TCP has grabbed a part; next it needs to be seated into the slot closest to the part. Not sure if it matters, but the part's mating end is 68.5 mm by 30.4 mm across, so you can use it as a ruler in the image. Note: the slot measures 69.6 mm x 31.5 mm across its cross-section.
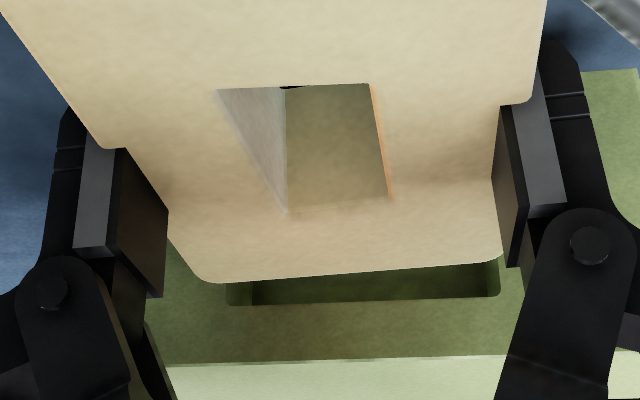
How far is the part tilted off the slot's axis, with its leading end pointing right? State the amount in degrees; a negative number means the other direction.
-0.8

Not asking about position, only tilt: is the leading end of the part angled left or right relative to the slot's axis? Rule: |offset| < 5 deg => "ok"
ok

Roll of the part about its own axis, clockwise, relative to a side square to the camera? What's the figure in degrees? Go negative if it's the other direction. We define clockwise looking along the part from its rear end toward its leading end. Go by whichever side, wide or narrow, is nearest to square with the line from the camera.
5.3

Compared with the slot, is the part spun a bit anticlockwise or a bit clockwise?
anticlockwise

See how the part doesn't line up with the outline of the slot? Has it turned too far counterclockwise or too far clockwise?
counterclockwise

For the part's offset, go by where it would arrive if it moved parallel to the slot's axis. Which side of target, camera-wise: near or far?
Near.

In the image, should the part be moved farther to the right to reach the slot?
Yes

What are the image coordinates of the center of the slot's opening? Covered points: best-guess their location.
(359, 244)

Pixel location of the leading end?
(346, 214)

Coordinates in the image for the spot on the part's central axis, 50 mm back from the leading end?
(324, 86)

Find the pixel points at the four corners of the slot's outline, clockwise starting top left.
(231, 197), (489, 184), (501, 296), (224, 306)

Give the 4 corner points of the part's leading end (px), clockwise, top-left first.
(212, 170), (476, 146), (495, 263), (209, 286)

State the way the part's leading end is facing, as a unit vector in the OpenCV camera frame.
[0.11, 0.46, 0.88]

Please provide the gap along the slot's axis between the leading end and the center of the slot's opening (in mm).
24.6 mm

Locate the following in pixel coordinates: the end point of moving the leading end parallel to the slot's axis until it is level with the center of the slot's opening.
(354, 256)
